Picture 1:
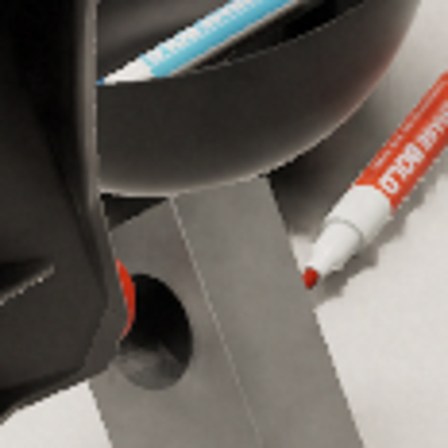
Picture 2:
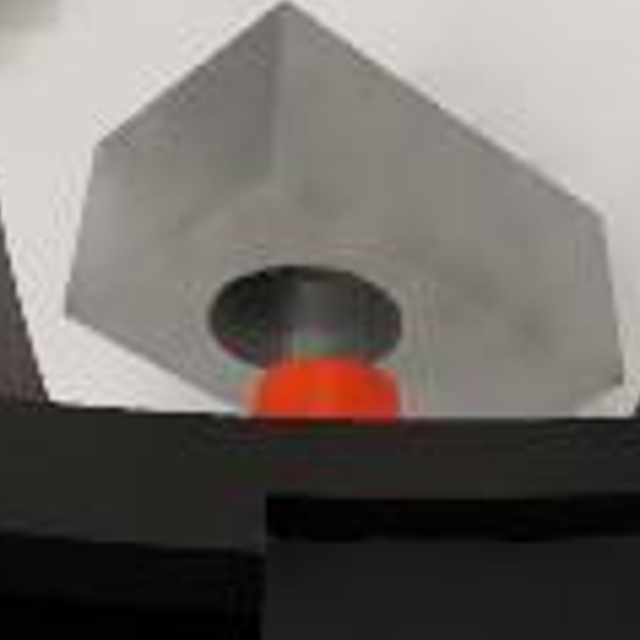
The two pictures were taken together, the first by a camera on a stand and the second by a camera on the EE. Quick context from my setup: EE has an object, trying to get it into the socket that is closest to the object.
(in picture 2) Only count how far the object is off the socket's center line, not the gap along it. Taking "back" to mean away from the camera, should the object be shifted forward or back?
back

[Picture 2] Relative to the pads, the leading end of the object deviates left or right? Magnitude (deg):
Hard to tell from this view: somewhere between 32 deg left and 27 deg right. I'd look again from closer, or from another side.
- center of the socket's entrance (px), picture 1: (144,333)
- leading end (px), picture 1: (101,295)
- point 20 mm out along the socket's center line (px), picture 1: (77,356)
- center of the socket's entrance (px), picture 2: (305,324)
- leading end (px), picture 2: (327,397)
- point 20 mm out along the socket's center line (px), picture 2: (298,454)
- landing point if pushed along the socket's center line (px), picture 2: (332,248)
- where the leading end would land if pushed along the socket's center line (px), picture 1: (178,272)
